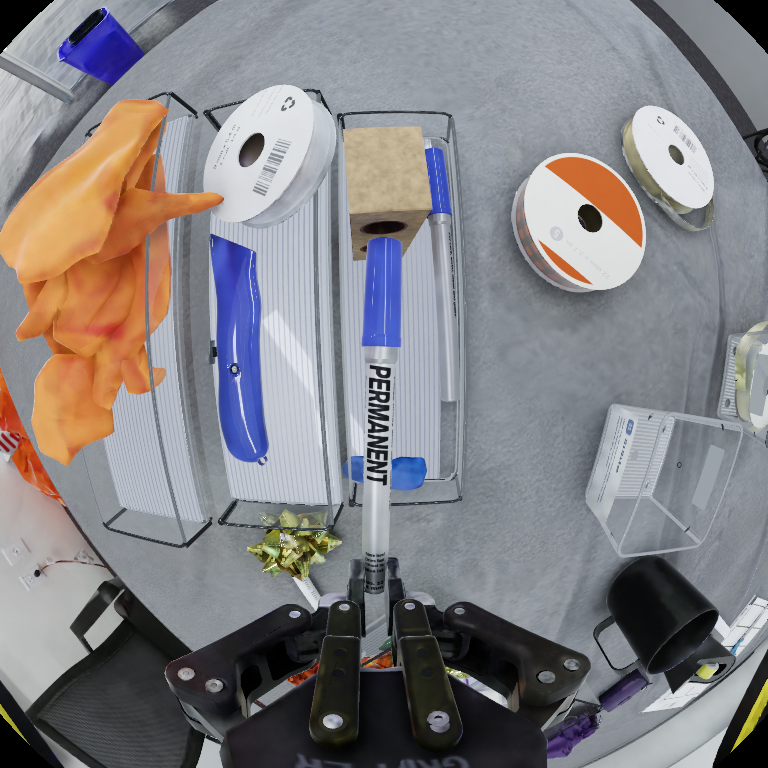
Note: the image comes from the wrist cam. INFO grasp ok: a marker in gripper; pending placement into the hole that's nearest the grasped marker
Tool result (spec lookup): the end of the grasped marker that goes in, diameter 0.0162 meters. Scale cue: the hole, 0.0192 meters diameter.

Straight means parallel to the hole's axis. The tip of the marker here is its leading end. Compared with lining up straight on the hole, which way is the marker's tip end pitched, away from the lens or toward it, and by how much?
Away from the lens, 6°

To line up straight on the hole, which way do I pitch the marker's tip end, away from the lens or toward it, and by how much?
Toward the lens, 6°

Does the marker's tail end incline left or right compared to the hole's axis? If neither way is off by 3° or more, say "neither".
left

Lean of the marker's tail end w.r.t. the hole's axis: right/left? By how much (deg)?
7° left

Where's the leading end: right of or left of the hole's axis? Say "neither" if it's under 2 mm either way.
neither
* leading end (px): (384, 242)
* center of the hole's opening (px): (383, 228)
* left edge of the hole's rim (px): (362, 230)
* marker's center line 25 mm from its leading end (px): (382, 296)
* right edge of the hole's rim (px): (405, 226)
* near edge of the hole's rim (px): (383, 221)
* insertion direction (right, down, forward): [-0.09, -0.98, -0.16]
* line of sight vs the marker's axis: 70°
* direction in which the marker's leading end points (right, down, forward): [0.03, -1.00, -0.05]
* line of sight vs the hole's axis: 74°

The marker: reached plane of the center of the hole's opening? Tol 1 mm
no
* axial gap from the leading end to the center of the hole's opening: 7 mm
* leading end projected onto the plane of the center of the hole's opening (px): (383, 228)
